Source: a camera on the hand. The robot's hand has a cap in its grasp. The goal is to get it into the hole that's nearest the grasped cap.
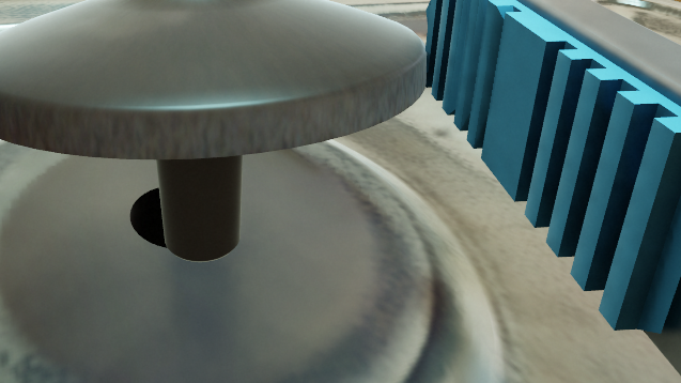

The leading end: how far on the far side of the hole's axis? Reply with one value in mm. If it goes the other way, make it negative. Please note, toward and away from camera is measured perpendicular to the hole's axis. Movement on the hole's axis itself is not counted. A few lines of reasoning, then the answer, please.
Leading end at (202, 241), hole at (179, 214)
Gap along the axis ≈ 3.1 mm
Pushed straight in, it lands at (201, 254)
Its miss has a component of 38.5 px closer to the camera
Scale that way ≈ 3.32 px/mm
Offset = 38.5 / 3.32 = 11.6 mm
Final answer: -11.6
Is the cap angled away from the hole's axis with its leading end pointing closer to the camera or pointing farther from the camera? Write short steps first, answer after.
If it were straight, the cap would be seen about 51° from end-on
It's seen about 58° from end-on
Its tail end leans 58 - 51 = 7° farther from the camera, so its leading end points closer to the camera
Final answer: closer
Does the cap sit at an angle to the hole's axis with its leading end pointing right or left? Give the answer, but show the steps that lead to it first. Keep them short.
Leading end at (202, 241)
30 mm back along its center line: (197, 92)
If it were straight, that would be at (215, 100)
The difference has a component of 18.6 px left
At about 5.47 px/mm, that's 18.6 / 5.47 = 3.4 mm
Its tail end leans asin(3.4 / 30) = 7° that way, so its leading end points right
Final answer: right
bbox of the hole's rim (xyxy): [130, 184, 228, 249]
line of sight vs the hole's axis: 53 degrees
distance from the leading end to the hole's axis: 12.7 mm
